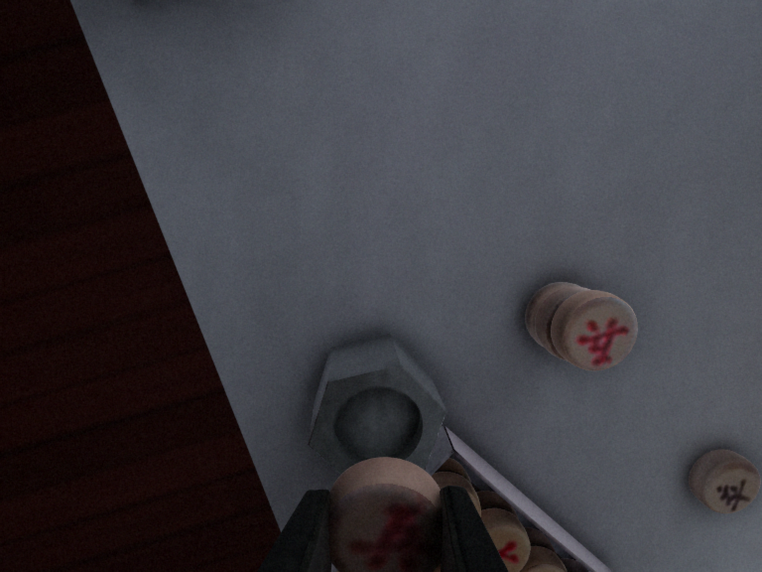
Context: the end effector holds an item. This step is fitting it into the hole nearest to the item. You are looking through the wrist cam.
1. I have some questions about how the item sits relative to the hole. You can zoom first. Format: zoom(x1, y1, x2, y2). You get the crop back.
zoom(210, 232, 550, 572)
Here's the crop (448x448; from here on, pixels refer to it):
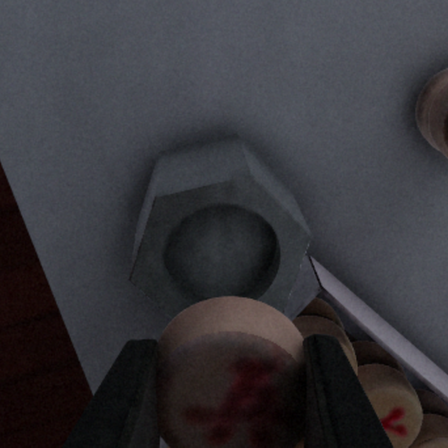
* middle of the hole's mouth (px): (221, 258)

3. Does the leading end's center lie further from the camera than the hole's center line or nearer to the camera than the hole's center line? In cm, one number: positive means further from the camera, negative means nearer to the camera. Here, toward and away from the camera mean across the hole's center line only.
-0.63
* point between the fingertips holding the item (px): (231, 360)
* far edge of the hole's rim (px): (228, 311)
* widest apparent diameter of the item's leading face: 154 px
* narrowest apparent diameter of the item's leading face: 134 px
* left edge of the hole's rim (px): (161, 268)

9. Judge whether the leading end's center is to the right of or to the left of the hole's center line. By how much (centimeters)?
left, 0.08 cm

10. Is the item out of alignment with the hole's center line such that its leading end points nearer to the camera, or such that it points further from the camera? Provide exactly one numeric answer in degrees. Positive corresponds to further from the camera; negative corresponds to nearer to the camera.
1
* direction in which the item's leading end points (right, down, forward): [0.03, -0.20, 0.98]
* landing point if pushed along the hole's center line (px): (214, 236)

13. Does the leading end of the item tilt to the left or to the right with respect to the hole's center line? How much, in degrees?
right, 6°

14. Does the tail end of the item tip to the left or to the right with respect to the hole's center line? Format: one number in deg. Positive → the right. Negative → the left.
-6
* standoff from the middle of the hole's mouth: 4.30 cm
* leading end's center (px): (231, 360)
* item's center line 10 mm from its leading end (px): (230, 406)
